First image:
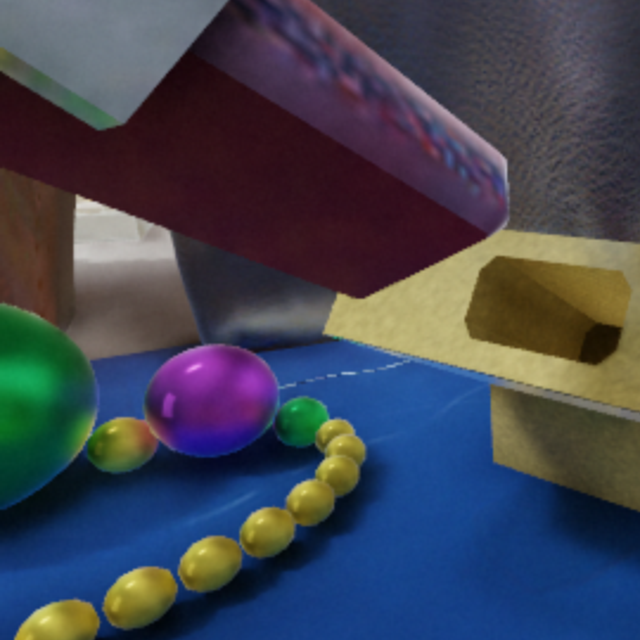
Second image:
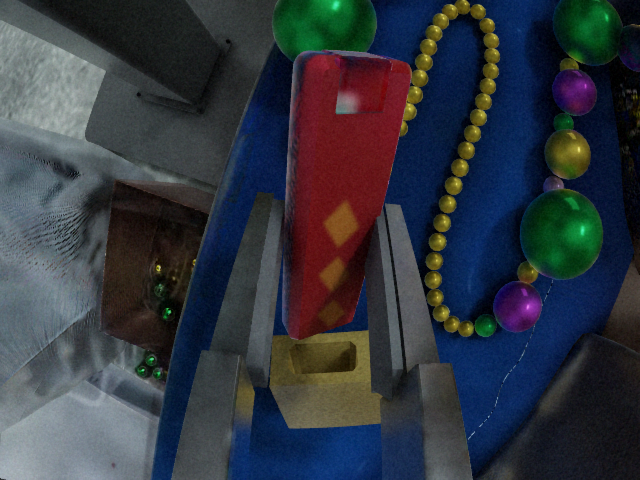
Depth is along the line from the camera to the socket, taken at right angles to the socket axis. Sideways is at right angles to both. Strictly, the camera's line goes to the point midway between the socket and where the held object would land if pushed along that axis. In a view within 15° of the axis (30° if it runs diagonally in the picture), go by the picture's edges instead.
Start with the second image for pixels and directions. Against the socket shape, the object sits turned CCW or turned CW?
CCW
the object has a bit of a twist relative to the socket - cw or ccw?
ccw
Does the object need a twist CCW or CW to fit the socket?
It needs a 25° twist CW.
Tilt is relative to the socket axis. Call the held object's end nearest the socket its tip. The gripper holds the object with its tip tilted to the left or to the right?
The tip is tilted to the left.
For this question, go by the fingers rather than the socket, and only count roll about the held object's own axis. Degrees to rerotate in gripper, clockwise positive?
+27°
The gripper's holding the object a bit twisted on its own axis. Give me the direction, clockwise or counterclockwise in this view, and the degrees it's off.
Counterclockwise, 27°
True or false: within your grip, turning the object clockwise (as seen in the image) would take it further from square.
False
